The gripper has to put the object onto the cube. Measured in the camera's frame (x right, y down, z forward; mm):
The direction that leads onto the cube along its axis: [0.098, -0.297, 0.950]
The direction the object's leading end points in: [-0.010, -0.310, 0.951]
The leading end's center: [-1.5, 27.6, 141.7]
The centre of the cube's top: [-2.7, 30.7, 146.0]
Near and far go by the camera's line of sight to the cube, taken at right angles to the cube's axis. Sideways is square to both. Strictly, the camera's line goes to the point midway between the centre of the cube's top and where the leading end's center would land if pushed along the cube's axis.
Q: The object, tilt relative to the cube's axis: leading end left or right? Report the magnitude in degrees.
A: Left, 6 deg
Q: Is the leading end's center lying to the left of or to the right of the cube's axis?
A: Right
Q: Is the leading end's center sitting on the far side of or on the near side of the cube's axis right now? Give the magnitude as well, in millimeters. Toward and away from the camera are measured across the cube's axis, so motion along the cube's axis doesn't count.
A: Near side, 4.5 mm
